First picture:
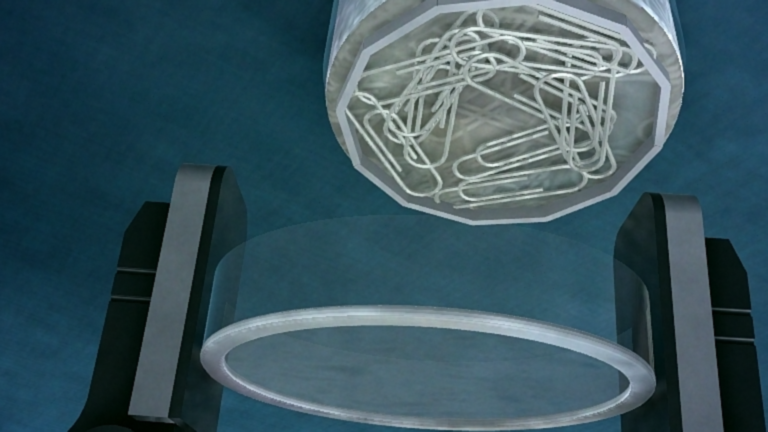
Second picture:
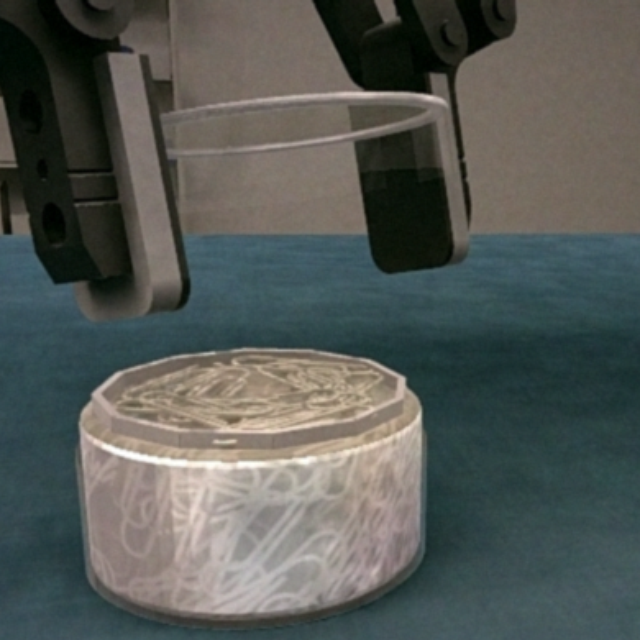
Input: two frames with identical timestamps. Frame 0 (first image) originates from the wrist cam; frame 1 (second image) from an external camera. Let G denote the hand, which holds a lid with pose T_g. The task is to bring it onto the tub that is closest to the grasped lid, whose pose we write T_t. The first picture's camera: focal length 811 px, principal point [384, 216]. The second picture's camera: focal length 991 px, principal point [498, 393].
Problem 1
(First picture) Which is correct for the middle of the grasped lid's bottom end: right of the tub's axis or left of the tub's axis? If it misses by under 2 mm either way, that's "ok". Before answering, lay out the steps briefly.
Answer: Leading end at [427, 305], tub at [499, 129]
Gap along the axis ≈ 33.1 mm
Pushed straight on, it lands at [435, 135]
Its miss has a component of 63.8 px left
Scale that way ≈ 6.0 px/mm
Offset = 63.8 / 6.0 = 10.6 mm
So: Left

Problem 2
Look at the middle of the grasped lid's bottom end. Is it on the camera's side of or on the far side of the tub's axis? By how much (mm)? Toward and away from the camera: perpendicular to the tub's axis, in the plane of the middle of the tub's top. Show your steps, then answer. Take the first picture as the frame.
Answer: The first picture: leading end at [427, 305], tub at [499, 129]
The second picture: leading end at [287, 192], tub at [256, 384]
Let g be the gap along the axis, d the offset away from the first picture's camera, and s the offset to the right in the first picture
s ≈ -10.6 mm
In the first picture it looks 25.0 mm out along the axis: 0.73 g + 0.68 d + 0.04 s = 25.0
In the second picture it looks 34.2 mm out along the axis: 0.96 g + 0.2 d - 0.19 s = 34.2
Solving: g = 33.2 mm, d = 1.8 mm
So: Far side, 1.8 mm

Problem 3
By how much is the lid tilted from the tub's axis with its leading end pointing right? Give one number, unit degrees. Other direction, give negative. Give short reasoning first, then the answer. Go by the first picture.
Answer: Leading end at [427, 305]
10 mm back along its center line: [424, 373]
If it were straight, that would be at [424, 368]
The difference has a component of 1.0 px left
At about 7.23 px/mm, that's 1.0 / 7.23 = 0.1 mm
Its tail end leans asin(0.1 / 10) = 1° that way, so its leading end points right
So: 1

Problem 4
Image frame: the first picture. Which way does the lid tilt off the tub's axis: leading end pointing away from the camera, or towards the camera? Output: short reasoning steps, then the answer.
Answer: If it were straight, the lid would be seen about 59° from end-on
It's seen about 71° from end-on
Its tail end leans 71 - 59 = 12° away from the camera, so its leading end points towards the camera
So: Towards

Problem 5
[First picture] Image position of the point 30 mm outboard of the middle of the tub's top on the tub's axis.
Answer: [502, 282]

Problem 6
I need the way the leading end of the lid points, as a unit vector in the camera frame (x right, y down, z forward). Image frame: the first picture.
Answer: [0.07, -0.90, 0.42]

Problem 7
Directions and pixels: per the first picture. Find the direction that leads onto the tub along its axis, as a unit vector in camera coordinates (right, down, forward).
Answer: [0.07, -0.80, 0.60]

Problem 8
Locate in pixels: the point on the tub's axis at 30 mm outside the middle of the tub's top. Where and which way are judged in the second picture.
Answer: [250, 215]

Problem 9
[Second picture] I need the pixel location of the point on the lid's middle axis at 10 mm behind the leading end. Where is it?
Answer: [278, 135]

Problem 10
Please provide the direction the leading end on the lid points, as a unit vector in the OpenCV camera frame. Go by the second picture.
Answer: [0.13, 0.98, 0.16]

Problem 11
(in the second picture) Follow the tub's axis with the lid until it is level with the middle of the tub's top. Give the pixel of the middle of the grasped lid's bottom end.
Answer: [291, 371]

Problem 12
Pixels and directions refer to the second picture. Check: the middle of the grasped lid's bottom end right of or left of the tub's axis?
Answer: Right

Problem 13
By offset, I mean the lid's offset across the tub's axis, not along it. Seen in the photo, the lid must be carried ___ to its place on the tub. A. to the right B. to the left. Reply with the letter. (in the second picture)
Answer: B

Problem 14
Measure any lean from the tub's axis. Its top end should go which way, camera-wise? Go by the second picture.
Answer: Toward the camera.
